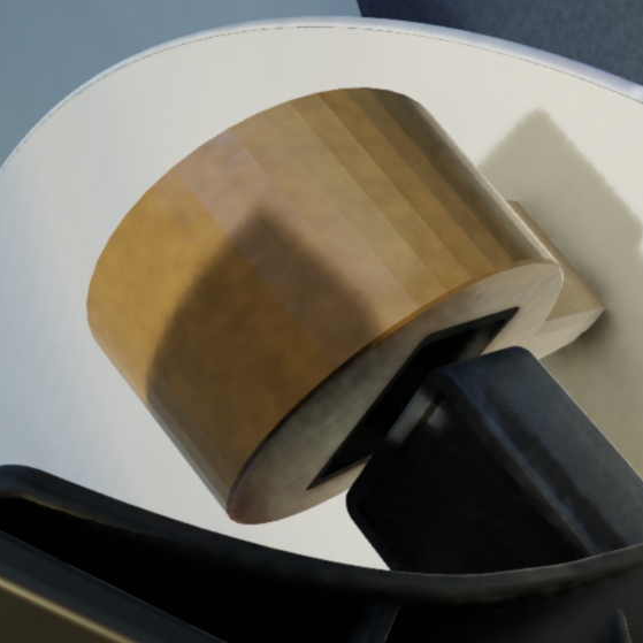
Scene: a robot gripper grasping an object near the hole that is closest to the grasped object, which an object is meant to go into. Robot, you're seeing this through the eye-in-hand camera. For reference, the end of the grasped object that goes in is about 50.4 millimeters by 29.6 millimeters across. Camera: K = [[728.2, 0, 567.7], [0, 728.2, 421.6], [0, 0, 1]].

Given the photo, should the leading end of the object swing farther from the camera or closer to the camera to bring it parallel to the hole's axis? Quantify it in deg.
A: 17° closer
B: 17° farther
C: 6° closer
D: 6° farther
C
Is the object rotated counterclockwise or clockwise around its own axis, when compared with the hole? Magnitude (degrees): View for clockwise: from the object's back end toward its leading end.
0°
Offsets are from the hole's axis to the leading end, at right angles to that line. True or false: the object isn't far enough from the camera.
True
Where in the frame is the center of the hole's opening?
[412, 399]
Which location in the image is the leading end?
[427, 419]
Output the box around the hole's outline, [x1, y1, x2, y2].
[317, 316, 509, 480]
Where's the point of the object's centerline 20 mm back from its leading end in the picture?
[482, 485]
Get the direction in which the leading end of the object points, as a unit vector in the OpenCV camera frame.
[-0.65, -0.74, 0.19]
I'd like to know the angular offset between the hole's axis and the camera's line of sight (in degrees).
76
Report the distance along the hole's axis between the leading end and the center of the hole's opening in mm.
8 mm
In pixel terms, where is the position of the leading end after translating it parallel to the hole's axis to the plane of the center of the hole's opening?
[406, 392]
